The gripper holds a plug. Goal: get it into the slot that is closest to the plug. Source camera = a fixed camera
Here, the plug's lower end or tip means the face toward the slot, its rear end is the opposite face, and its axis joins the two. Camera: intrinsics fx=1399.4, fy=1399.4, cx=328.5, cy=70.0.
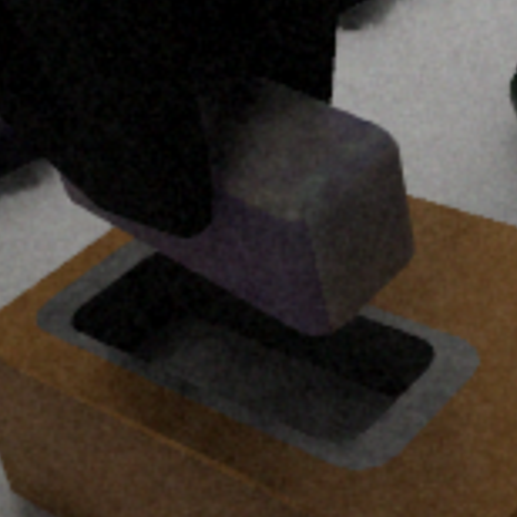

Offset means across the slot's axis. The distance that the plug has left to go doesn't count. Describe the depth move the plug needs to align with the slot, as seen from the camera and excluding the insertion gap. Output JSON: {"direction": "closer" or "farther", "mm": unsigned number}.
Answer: {"direction": "closer", "mm": 4.2}

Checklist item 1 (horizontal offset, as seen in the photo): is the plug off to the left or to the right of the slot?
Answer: Right

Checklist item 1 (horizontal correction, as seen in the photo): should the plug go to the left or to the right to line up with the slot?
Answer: Left

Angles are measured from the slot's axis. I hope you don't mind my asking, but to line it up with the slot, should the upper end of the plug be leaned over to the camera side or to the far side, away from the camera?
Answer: Far side

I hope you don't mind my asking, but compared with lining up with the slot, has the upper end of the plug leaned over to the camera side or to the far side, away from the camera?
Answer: Camera side

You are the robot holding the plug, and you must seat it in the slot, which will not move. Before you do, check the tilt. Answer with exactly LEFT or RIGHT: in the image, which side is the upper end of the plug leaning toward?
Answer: LEFT

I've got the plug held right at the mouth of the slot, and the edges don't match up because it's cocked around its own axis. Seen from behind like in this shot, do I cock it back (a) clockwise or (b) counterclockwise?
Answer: b
